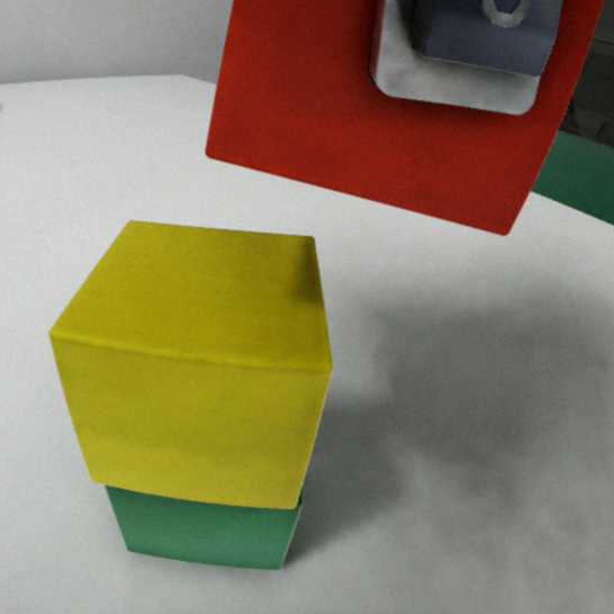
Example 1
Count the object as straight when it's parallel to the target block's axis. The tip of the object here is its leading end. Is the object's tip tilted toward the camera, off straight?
No.
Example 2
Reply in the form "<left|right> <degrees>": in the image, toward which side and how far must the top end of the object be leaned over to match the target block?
left 9
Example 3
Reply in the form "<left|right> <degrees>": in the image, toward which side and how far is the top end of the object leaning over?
right 9
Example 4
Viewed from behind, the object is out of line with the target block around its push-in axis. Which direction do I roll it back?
Counterclockwise
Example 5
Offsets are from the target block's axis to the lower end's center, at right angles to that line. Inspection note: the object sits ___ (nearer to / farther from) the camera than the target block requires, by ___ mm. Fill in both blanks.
Farther from, 6.1 mm
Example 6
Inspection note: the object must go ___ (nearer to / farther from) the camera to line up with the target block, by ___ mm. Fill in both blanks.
Nearer to, 6.1 mm
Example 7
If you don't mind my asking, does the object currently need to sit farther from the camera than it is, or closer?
closer
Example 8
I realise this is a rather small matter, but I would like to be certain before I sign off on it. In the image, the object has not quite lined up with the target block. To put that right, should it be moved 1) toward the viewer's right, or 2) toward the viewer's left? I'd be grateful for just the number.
2
